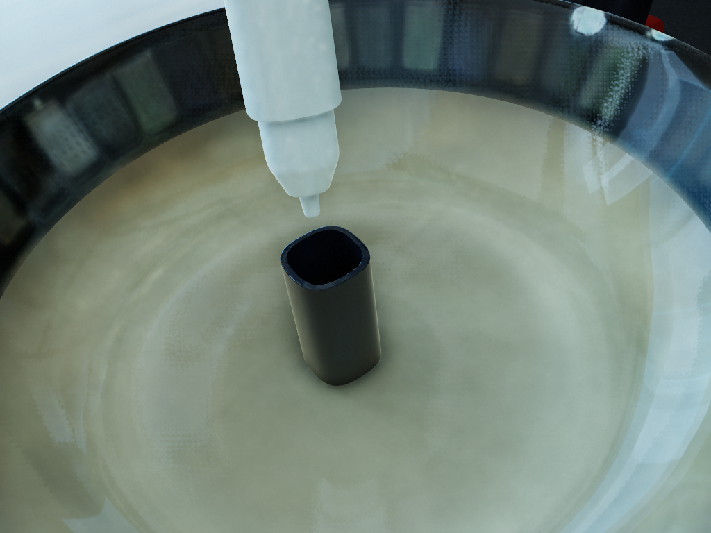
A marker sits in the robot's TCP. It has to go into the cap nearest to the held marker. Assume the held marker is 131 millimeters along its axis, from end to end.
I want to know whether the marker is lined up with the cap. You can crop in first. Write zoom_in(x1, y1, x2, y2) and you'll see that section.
zoom_in(160, 30, 500, 370)
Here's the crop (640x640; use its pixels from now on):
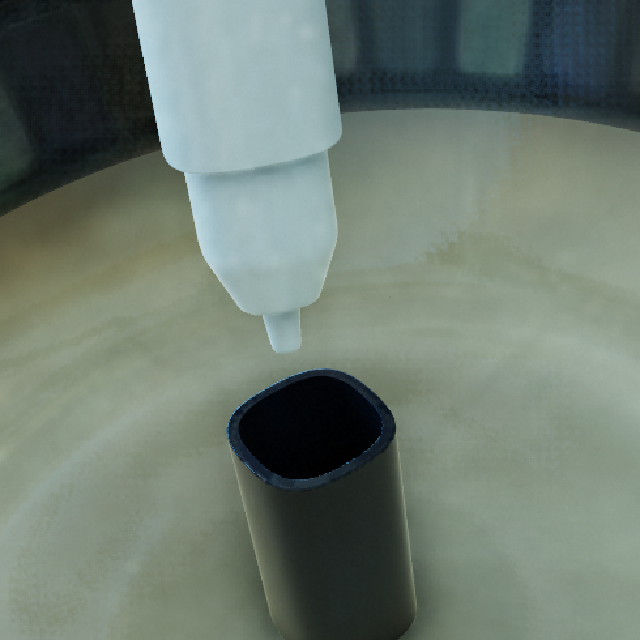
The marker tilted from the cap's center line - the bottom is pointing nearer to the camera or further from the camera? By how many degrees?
12 deg nearer
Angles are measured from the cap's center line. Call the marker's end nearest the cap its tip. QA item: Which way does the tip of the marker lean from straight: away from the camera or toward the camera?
The tip leans 12° toward the camera.
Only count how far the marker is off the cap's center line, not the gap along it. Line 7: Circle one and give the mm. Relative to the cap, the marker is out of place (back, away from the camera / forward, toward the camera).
Back, away from the camera, 4 mm
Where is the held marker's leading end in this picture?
(287, 350)
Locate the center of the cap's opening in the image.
(310, 426)
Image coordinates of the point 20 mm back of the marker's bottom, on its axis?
(259, 183)
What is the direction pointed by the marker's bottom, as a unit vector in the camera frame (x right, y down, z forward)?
[0.11, 0.83, 0.55]
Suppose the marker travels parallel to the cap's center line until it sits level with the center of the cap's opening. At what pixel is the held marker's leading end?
(296, 404)
